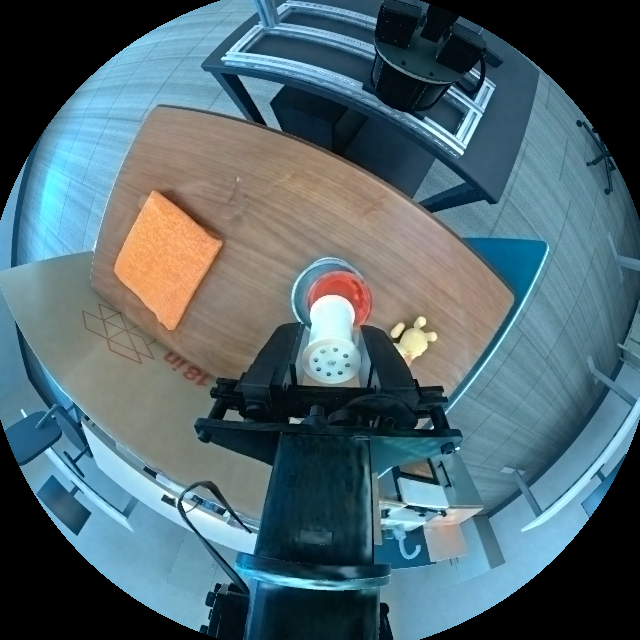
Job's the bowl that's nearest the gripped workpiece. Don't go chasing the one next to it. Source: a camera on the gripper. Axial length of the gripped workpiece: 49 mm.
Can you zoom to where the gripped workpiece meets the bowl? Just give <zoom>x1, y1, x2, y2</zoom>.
<zoom>220, 230, 380, 390</zoom>
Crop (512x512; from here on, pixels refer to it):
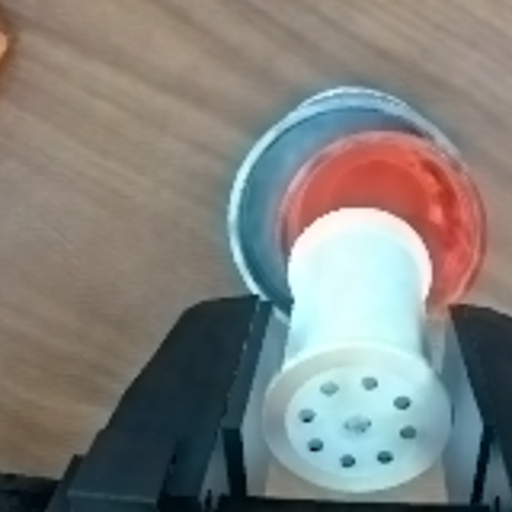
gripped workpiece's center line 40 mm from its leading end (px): (357, 389)
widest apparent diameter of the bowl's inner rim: 192 px
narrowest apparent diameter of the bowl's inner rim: 184 px
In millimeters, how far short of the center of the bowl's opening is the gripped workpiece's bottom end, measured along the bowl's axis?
Unclear when looking along the axis: roughly 1 to 18 mm. A look from the side would help.
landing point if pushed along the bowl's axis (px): (359, 257)
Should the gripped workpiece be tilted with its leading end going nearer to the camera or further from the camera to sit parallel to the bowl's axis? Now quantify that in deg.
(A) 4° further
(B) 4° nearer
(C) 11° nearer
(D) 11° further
D
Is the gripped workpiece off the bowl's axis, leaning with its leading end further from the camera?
no
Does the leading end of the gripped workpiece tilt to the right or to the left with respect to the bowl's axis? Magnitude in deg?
right, 2°
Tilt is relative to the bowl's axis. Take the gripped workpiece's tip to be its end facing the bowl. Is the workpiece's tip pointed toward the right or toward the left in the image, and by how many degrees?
Toward the right, 2°
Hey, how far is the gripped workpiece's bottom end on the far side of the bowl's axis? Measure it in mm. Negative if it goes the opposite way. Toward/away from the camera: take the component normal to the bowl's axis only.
+3.8
